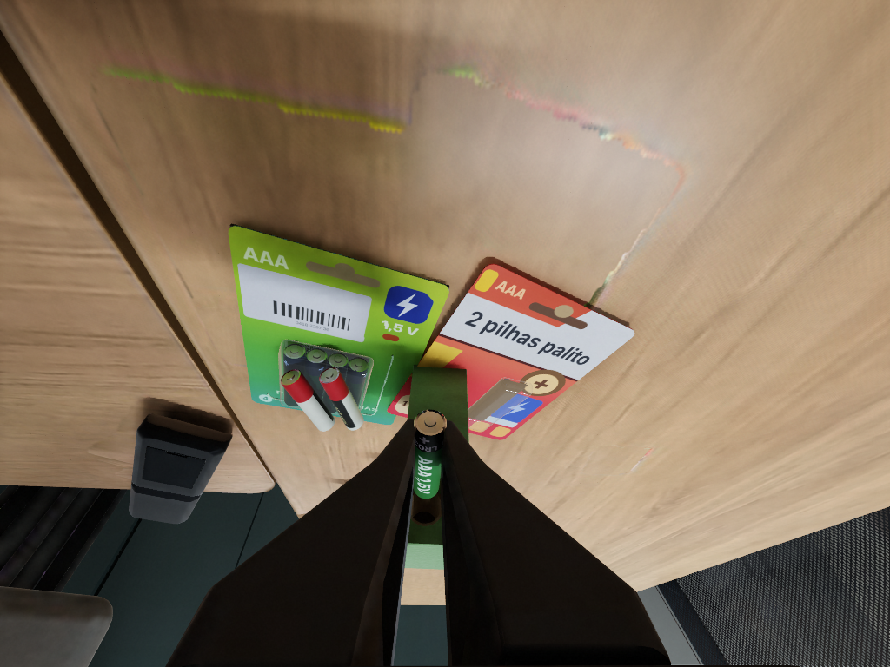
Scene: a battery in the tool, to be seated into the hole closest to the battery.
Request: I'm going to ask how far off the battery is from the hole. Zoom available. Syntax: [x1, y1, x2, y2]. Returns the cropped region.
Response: [340, 400, 470, 530]
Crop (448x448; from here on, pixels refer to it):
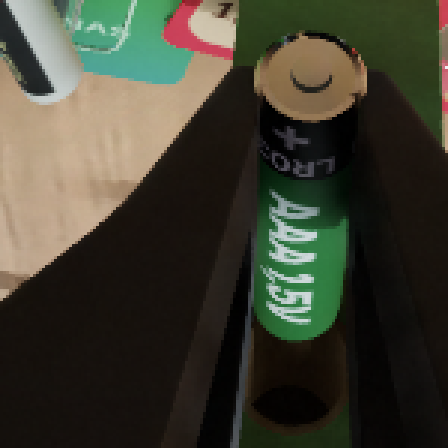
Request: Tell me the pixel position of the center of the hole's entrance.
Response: x=294, y=364
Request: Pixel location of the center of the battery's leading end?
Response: x=296, y=297
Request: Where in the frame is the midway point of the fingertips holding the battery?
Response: x=307, y=118
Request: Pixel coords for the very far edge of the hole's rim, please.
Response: x=299, y=307
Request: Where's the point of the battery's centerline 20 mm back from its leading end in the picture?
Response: x=302, y=207
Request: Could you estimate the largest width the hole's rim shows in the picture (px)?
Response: 119
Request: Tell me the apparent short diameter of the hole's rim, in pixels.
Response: 110
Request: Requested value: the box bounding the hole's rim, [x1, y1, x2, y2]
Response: [238, 307, 349, 425]
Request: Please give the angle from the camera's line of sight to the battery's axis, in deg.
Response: 25
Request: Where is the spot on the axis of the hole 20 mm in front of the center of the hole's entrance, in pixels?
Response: x=300, y=294
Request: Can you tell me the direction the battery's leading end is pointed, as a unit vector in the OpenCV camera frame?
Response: [-0.07, 0.76, 0.65]
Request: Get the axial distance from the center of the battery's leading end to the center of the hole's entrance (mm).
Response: 2.5
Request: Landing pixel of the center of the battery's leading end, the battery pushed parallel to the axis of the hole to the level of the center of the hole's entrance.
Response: x=296, y=305
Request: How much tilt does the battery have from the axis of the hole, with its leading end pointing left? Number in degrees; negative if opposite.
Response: -1
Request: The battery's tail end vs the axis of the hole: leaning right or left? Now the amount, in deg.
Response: 1° left
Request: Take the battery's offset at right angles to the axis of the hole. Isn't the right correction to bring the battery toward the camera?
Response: Yes
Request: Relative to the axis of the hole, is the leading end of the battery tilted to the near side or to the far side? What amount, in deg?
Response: 4° to the near side
